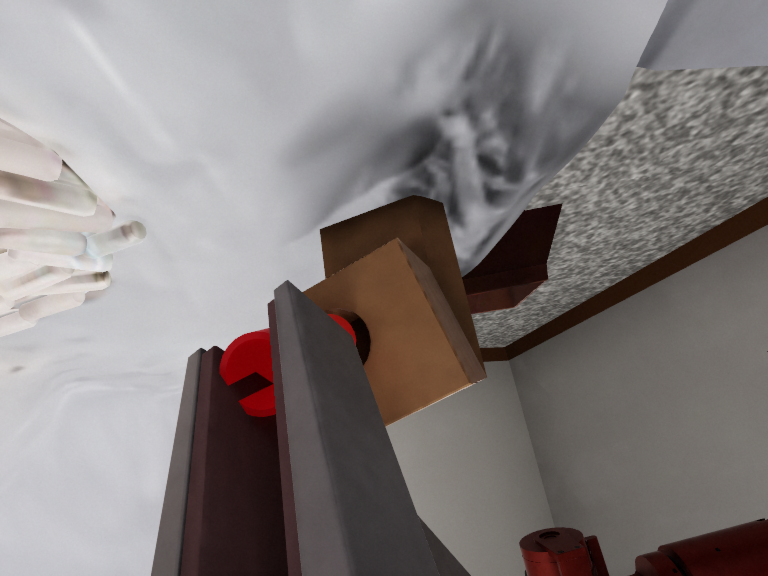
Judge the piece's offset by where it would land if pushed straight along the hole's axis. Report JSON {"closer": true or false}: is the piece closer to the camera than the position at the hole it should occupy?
{"closer": false}
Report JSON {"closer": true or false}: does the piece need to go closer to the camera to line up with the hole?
{"closer": true}
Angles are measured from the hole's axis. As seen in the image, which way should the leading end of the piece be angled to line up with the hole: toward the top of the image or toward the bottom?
bottom
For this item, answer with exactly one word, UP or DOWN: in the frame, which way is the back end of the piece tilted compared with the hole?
DOWN
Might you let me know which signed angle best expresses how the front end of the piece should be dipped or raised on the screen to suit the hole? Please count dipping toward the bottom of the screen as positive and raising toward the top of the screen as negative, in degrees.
+9°
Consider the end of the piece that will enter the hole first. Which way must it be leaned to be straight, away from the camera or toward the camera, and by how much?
Toward the camera, 8°
